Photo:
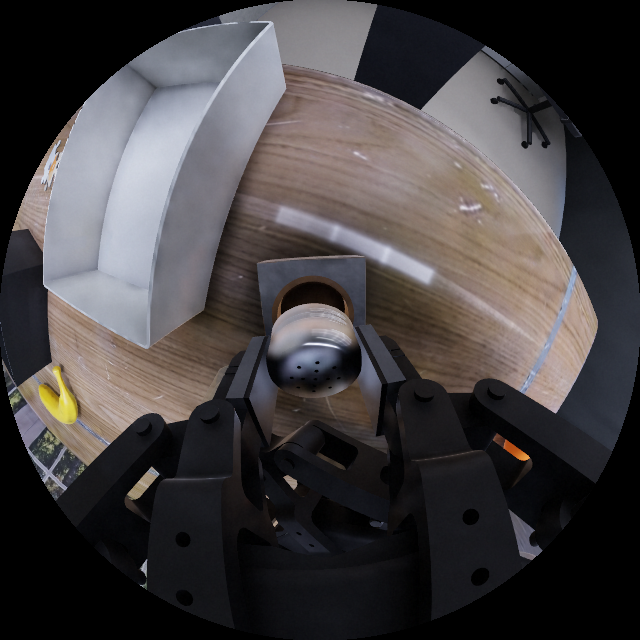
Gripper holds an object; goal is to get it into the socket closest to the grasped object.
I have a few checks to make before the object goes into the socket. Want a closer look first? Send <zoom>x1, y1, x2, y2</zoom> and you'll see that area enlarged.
<zoom>240, 260, 390, 410</zoom>
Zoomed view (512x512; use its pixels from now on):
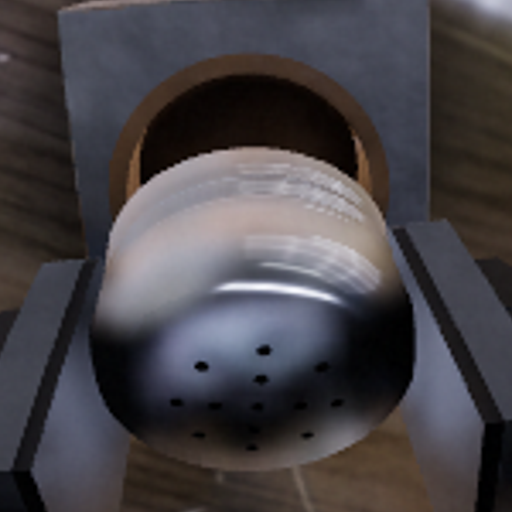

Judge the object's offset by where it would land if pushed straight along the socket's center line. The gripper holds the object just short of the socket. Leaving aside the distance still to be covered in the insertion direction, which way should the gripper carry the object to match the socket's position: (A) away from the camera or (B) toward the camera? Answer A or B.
B

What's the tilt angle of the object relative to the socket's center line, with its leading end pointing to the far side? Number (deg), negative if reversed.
-19

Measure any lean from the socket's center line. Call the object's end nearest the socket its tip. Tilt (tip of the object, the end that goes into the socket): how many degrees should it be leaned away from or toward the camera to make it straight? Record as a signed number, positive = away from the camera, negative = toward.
19°

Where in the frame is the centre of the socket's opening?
(249, 194)

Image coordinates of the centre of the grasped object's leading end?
(249, 265)

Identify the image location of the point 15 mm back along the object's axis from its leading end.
(255, 362)

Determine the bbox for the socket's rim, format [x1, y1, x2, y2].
[128, 73, 370, 305]

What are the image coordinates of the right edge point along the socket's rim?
(370, 192)

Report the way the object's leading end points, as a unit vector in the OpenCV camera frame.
[-0.07, -0.62, 0.79]

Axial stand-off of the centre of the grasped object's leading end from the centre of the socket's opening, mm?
22 mm

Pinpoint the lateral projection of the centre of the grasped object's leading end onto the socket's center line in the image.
(250, 252)

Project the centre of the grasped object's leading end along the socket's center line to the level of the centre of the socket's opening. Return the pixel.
(247, 205)
